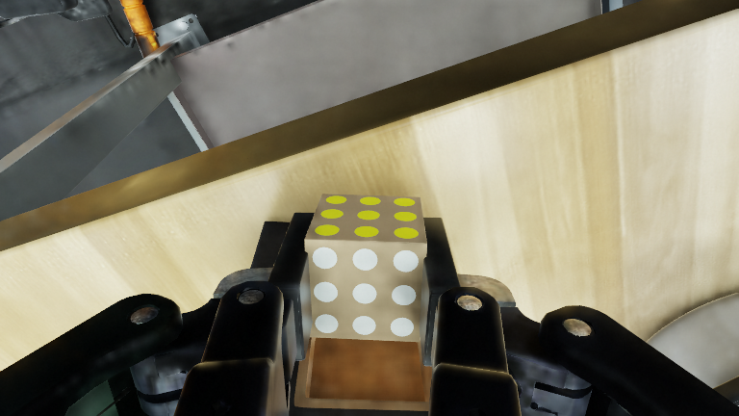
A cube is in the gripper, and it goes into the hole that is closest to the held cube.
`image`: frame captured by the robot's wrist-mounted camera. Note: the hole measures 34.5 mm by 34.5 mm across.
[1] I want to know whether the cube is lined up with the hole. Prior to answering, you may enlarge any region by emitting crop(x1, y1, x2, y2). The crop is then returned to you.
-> crop(210, 76, 550, 416)
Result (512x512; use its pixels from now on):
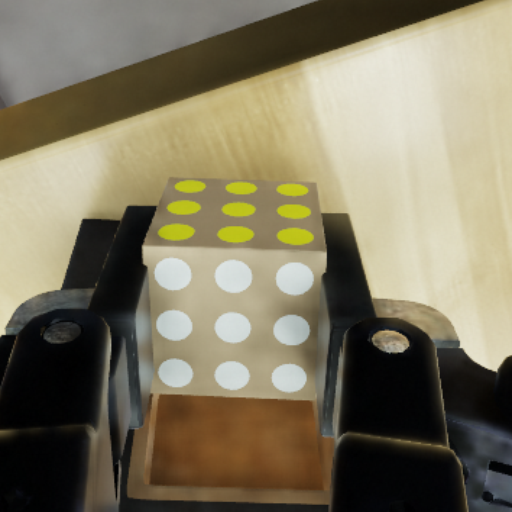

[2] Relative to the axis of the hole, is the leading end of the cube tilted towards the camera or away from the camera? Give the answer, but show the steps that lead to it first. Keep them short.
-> If it were straight, the cube would be seen about 44° from end-on
It's seen about 54° from end-on
Its tail end leans 54 - 44 = 10° away from the camera, so its leading end points towards the camera
=> towards

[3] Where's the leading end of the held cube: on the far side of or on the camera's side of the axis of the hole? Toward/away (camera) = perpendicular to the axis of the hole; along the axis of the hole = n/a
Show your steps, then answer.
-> Leading end at [236, 348], hole at [243, 404]
Gap along the axis ≈ 6.2 mm
Pushed straight in, it lands at [234, 370]
Its miss has a component of 33.5 px away from the camera
Scale that way ≈ 4.05 px/mm
Offset = 33.5 / 4.05 = 8.3 mm
=> far side

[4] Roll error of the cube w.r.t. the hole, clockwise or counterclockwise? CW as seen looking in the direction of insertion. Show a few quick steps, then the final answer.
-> Across its leading end, its midline runs from [160, 344] to [312, 351]
Matched to the hole, that would run from [160, 348] to [312, 347]
So it's rolled about 4° clockwise
=> clockwise

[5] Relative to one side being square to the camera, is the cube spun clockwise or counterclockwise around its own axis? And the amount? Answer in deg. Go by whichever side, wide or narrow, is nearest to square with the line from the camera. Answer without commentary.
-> clockwise, 2°

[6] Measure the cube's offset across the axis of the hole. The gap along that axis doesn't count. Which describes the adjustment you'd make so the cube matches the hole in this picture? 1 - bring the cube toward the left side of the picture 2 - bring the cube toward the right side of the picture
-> 2

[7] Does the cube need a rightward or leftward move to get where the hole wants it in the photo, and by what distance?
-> Rightward, 2.5 mm

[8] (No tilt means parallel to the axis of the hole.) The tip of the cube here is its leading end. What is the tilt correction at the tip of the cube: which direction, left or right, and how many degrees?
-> Left, 4°

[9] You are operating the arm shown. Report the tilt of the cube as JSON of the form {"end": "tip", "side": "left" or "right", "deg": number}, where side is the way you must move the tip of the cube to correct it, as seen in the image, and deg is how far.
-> {"end": "tip", "side": "left", "deg": 4}
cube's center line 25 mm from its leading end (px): [238, 232]
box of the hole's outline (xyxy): [142, 334, 346, 491]
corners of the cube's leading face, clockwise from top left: [171, 304], [309, 309], [316, 402], [147, 394]
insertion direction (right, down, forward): [-0.07, 0.83, 0.56]
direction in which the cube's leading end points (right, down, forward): [-0.02, 0.92, 0.40]
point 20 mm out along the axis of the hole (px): [252, 328]
